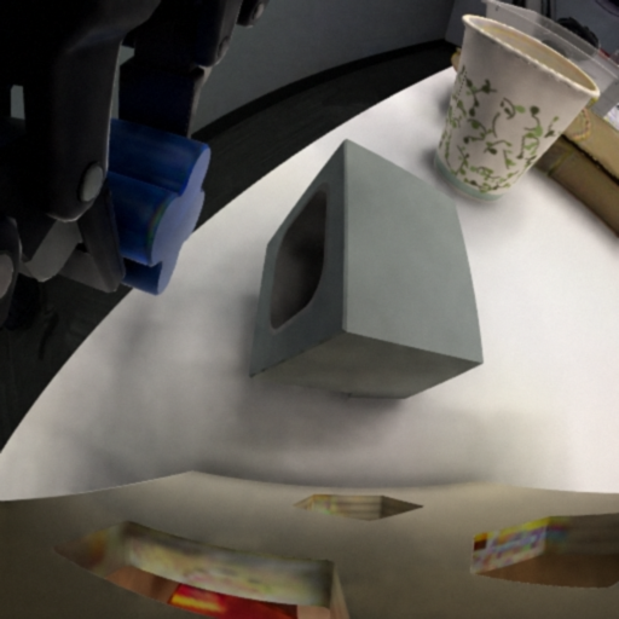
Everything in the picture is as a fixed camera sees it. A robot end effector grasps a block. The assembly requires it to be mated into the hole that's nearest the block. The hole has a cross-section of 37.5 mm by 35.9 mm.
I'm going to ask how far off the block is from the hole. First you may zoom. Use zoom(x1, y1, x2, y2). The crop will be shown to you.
zoom(20, 110, 370, 460)
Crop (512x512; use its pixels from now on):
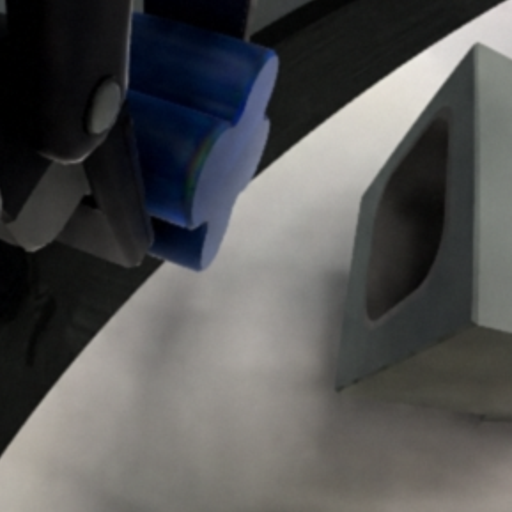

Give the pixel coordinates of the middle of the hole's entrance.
(403, 219)

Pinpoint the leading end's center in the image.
(237, 164)

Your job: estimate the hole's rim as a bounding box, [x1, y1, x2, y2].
[366, 116, 448, 321]

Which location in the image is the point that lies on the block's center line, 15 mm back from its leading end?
(166, 141)

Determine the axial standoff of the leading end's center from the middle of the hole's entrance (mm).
34.3

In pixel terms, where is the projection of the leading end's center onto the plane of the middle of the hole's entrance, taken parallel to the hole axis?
(407, 215)

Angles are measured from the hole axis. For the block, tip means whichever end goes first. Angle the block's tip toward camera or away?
away

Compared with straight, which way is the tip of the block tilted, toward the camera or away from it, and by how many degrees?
Toward the camera, 9°

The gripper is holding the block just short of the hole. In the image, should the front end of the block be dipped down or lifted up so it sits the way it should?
up

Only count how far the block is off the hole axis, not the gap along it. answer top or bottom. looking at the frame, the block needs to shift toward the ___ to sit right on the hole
bottom

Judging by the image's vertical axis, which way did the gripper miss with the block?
Up

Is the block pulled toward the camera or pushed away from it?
pulled

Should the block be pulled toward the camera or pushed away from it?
pushed

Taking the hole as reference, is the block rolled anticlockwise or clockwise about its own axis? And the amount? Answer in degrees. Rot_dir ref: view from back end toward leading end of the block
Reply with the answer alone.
1° clockwise
